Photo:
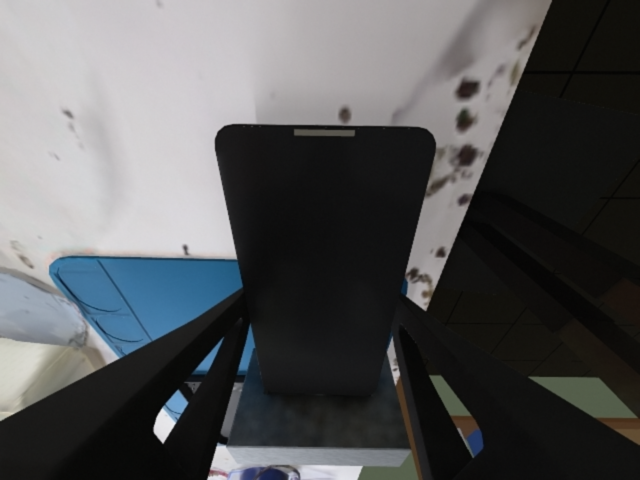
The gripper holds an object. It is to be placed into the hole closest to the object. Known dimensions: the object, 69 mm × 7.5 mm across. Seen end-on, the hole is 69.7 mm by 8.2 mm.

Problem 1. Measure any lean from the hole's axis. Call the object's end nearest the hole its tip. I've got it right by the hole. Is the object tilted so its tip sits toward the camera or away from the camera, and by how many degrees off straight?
Tip toward the camera, 4°
